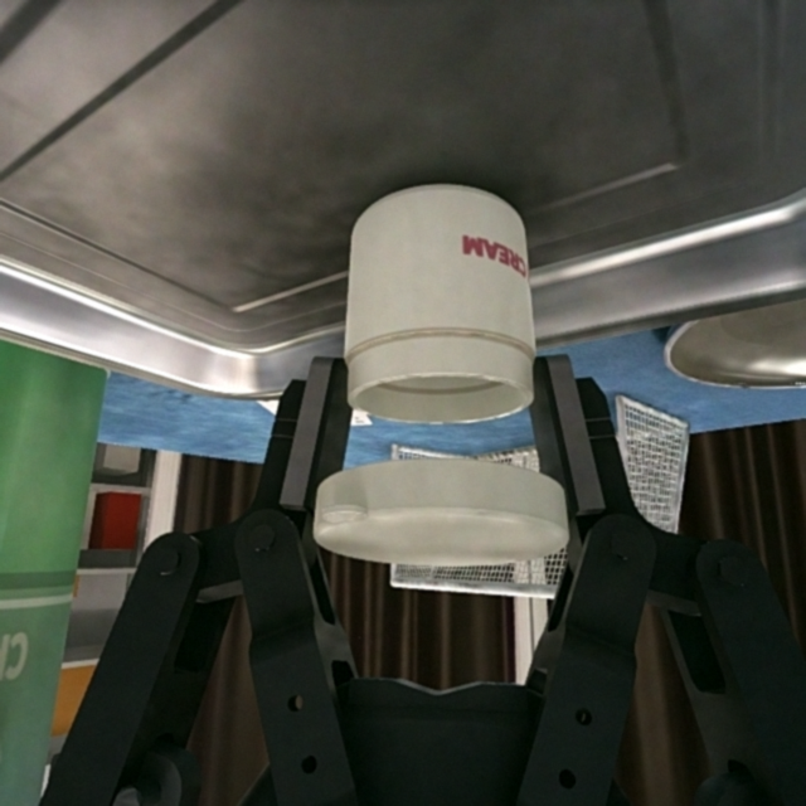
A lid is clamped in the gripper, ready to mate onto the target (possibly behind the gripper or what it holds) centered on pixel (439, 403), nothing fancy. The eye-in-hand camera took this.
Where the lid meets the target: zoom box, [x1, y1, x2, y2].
[210, 220, 620, 630]
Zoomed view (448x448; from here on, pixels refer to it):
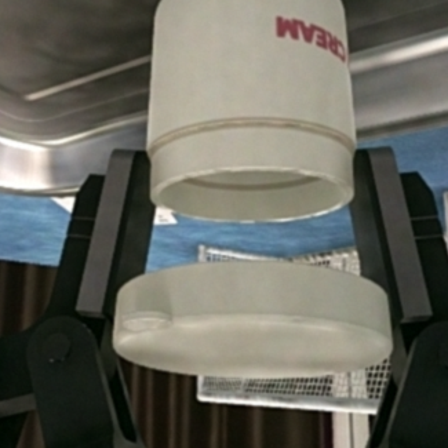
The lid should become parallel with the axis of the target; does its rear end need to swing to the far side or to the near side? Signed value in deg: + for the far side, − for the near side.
10
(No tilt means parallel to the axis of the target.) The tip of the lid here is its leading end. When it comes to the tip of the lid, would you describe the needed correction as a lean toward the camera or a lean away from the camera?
Toward
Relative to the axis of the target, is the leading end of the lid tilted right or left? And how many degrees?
Right, 1 deg
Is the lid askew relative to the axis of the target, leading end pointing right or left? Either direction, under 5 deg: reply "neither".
neither
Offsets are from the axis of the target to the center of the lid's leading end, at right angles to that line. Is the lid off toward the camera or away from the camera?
toward the camera
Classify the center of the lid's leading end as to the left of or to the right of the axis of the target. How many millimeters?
0 mm
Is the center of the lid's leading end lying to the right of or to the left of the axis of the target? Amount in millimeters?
0 mm
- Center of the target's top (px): [250, 200]
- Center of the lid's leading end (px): [250, 304]
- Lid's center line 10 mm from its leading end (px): [250, 354]
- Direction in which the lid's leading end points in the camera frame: [0.03, -0.90, 0.43]
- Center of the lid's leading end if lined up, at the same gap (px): [252, 307]
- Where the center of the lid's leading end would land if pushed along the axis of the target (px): [249, 189]
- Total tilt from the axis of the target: 10 deg
